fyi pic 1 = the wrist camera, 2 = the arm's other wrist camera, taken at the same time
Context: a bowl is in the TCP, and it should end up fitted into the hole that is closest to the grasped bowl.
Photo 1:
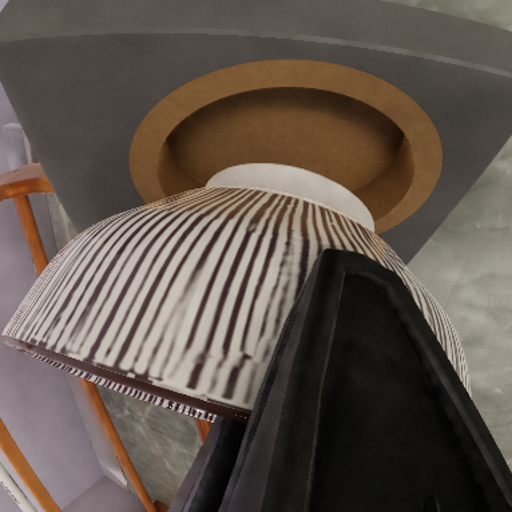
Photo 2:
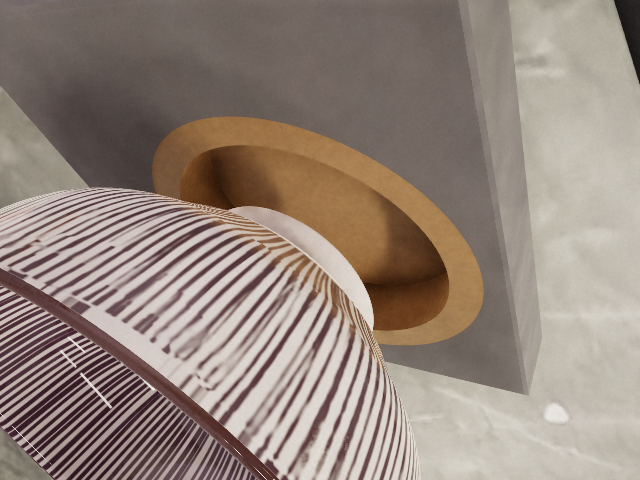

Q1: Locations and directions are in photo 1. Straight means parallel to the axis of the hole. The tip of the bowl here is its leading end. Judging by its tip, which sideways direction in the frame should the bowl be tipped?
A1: Left

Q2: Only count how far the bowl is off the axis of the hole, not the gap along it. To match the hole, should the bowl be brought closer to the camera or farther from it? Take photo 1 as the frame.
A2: Closer
